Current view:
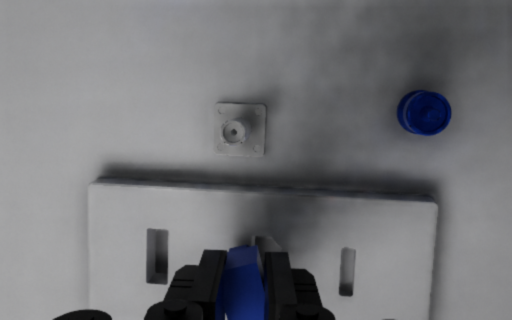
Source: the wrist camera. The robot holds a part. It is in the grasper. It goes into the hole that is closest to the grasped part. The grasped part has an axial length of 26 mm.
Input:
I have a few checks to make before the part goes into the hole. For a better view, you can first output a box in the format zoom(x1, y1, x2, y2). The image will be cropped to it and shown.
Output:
zoom(190, 200, 310, 320)
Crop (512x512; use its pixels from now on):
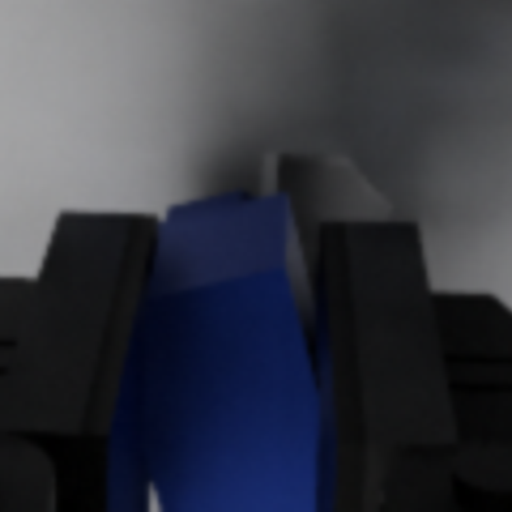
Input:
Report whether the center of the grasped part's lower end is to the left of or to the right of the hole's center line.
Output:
left
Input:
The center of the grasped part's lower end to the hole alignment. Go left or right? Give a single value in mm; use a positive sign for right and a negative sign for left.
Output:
5.5
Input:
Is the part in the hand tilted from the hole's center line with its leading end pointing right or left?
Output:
left
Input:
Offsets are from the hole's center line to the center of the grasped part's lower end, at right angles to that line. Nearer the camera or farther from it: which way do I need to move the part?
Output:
Nearer the camera.
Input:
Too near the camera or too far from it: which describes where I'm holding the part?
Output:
Too far from it.
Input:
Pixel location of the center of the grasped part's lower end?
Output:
[243, 293]
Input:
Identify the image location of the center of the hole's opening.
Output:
[323, 272]
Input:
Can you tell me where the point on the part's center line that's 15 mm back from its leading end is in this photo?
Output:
[238, 368]
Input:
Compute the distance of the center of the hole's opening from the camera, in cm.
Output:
17.6 cm
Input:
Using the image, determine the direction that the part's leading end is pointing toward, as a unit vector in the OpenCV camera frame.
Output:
[0.01, -0.14, 0.99]
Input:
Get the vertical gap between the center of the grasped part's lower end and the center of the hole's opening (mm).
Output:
2.2
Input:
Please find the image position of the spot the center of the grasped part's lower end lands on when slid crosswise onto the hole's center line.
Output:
[321, 281]
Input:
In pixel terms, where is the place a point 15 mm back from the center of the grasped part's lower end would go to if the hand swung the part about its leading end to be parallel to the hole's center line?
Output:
[217, 364]
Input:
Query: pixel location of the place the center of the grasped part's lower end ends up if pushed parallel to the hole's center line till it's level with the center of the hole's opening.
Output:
[246, 284]
